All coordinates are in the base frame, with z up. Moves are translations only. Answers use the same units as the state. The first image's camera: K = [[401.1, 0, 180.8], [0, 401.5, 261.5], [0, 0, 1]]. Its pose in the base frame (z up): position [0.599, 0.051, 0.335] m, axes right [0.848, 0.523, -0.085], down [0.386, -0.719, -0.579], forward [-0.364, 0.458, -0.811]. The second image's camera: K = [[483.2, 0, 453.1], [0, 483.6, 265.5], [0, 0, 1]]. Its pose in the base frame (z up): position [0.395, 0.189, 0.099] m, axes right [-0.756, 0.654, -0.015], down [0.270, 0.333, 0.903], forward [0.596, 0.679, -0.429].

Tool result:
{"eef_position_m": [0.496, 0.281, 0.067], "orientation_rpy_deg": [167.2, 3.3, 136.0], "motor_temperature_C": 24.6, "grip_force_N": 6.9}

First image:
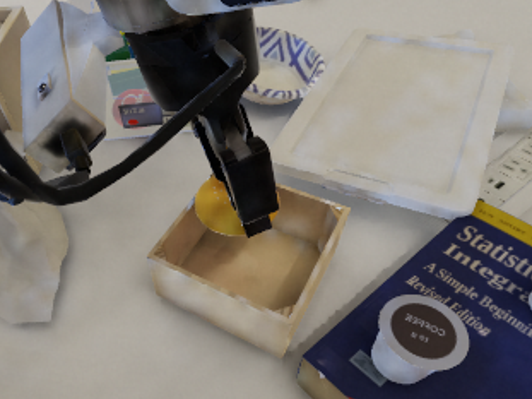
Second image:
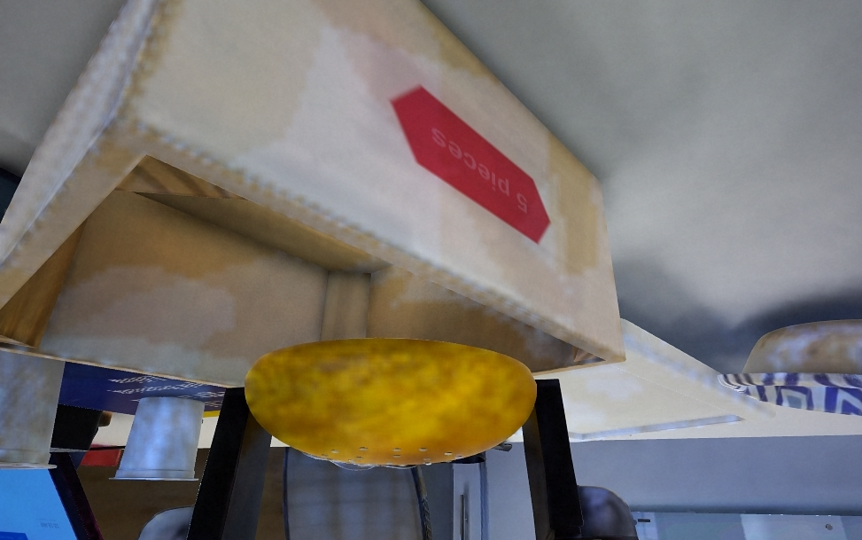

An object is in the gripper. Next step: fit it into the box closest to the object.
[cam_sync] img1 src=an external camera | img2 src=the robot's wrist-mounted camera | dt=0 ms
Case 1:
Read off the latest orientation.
[167.2, 3.3, 136.0]
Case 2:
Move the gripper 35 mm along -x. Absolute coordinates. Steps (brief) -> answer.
Now at [0.496, 0.281, 0.067]
Move by [-0.035, 0.000, 0.000]
x: 0.496 - 0.035 = 0.461
y: 0.281 + 0.000 = 0.281
z: 0.067 + 0.000 = 0.067
=> [0.461, 0.281, 0.067]
